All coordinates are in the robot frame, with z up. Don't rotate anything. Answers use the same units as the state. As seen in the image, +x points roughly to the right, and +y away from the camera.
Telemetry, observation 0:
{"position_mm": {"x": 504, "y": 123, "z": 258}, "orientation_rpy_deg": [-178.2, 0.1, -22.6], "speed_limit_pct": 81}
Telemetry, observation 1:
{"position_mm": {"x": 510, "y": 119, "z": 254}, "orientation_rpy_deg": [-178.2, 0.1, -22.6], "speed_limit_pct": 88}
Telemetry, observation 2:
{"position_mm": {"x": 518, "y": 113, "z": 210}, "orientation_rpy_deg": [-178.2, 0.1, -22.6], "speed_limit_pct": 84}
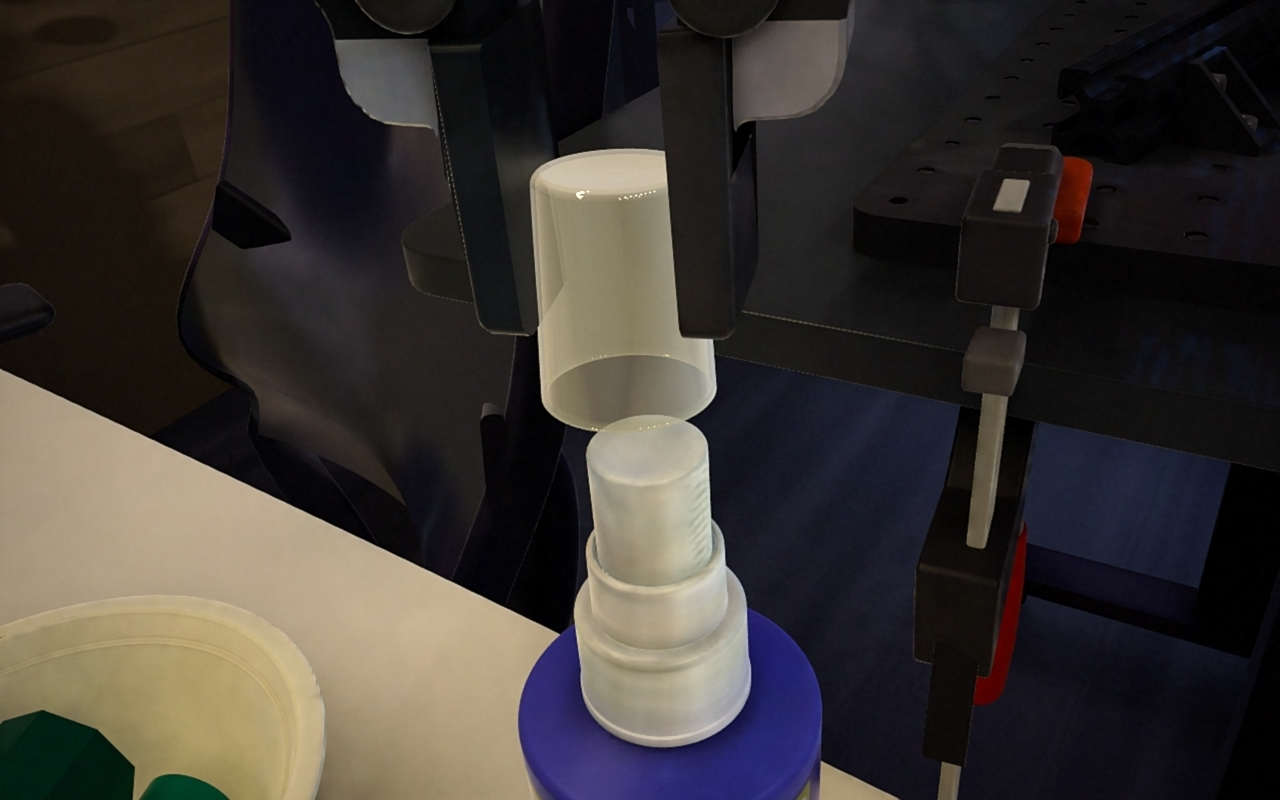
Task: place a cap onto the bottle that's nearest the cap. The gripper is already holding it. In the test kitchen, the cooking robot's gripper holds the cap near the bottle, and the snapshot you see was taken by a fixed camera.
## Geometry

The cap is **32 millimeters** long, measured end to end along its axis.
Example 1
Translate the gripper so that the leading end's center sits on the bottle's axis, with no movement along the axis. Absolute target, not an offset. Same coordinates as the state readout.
{"x": 519, "y": 109, "z": 210}
